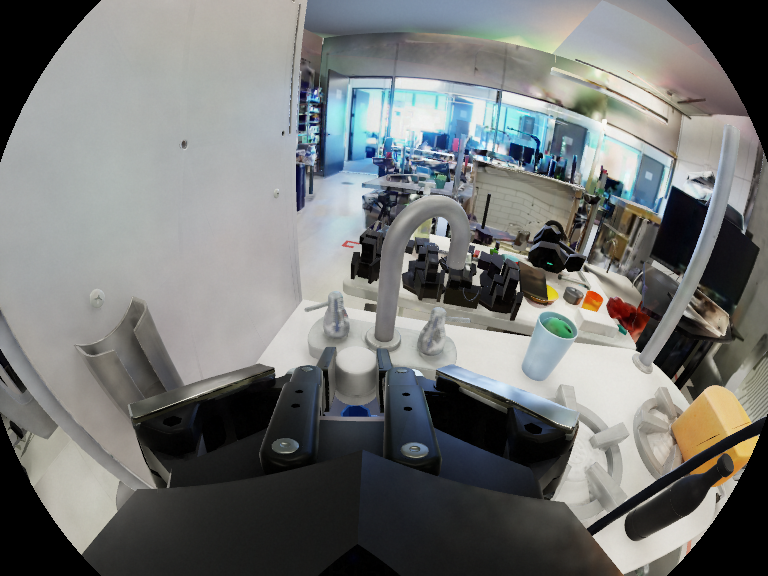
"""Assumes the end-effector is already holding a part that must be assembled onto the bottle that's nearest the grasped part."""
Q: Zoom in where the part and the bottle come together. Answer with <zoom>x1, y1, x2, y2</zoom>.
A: <zoom>300, 350, 400, 450</zoom>
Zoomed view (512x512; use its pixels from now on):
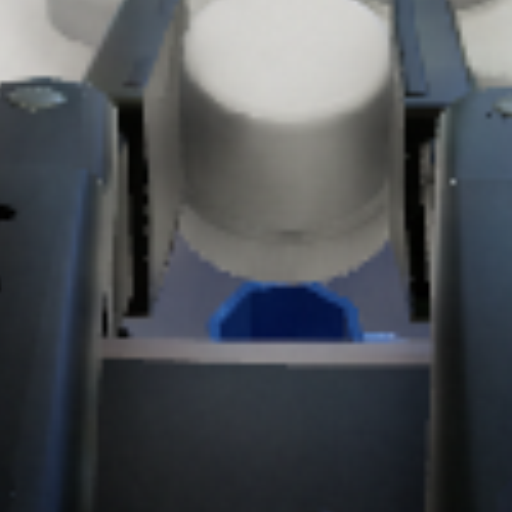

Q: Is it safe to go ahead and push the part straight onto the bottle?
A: No. Swing the part's top 3.3° nearer to the camera, pivoting on its lower end. Then push it straight on.

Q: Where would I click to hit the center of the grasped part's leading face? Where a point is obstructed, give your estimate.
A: (285, 196)

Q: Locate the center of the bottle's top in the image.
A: (286, 337)

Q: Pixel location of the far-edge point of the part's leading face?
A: (287, 115)

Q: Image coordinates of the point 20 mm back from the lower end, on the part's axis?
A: (287, 66)

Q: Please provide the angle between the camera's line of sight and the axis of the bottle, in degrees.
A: 32.2°

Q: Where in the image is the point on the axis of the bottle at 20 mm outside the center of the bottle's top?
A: (287, 245)

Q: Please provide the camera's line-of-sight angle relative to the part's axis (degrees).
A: 41.2°

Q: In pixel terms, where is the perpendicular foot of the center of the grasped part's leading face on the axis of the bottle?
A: (288, 201)

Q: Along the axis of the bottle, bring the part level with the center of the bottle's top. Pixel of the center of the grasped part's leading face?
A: (283, 333)

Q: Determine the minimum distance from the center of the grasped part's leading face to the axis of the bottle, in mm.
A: 1 mm
